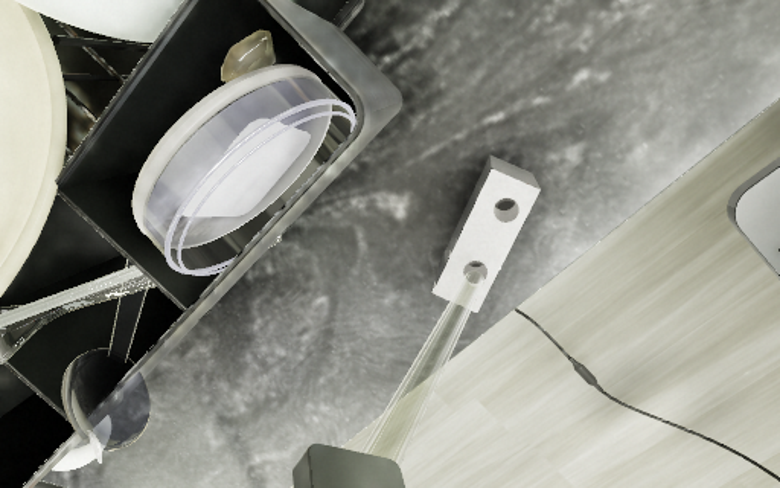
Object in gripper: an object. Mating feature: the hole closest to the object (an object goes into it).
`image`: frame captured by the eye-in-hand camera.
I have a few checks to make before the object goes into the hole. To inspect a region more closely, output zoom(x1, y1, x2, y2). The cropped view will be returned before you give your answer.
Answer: zoom(400, 200, 560, 360)
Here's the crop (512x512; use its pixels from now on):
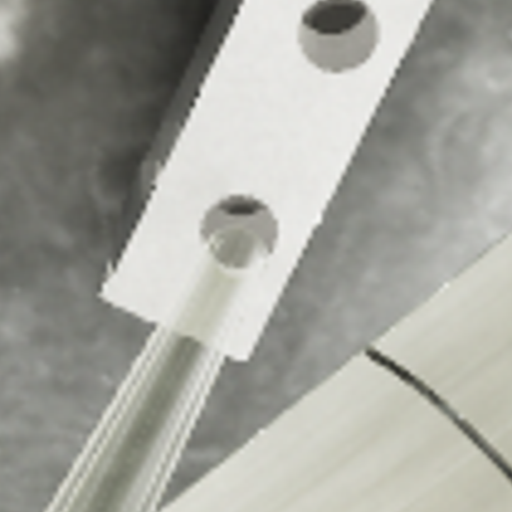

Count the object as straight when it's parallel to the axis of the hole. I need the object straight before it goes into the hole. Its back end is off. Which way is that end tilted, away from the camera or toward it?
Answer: Toward the camera.

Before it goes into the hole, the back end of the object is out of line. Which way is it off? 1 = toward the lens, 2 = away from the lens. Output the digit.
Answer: 1

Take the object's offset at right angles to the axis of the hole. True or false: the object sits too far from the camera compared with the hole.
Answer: True

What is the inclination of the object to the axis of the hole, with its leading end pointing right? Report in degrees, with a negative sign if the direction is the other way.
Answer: +7.4

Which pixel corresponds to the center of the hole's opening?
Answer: (239, 231)

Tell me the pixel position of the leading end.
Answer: (236, 255)

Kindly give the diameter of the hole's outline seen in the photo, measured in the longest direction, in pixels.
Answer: 79 px

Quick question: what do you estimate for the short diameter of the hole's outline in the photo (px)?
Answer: 73 px

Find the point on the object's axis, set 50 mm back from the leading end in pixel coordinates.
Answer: (182, 358)

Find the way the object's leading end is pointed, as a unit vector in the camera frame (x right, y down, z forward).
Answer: [0.29, -0.21, 0.93]

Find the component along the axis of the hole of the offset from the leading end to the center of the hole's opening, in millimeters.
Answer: 5.6 mm

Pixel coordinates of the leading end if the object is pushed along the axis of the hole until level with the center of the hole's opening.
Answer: (237, 242)

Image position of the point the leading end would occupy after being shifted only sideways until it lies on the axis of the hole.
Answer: (238, 243)

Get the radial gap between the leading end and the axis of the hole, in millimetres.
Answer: 1.9 mm
